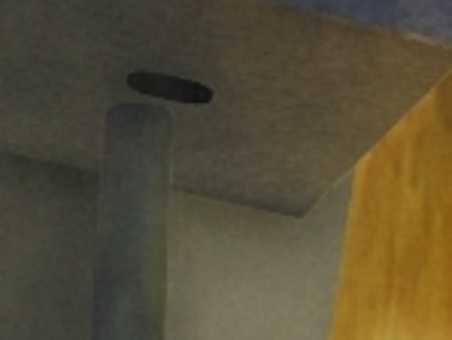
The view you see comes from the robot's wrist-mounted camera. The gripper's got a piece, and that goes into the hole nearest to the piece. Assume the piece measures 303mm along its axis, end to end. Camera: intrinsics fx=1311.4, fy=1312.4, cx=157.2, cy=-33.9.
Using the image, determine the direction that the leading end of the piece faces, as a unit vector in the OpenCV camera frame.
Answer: [0.03, -0.80, 0.61]

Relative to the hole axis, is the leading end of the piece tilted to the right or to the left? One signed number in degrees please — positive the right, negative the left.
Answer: -8

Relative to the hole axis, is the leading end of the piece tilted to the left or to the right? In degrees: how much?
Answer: Left, 8°

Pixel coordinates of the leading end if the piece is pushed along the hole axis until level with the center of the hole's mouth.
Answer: [145, 83]

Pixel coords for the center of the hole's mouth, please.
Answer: [169, 88]

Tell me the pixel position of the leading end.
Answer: [138, 115]

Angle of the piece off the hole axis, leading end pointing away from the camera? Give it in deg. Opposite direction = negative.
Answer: 15

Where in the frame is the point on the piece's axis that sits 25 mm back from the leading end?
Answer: [131, 267]
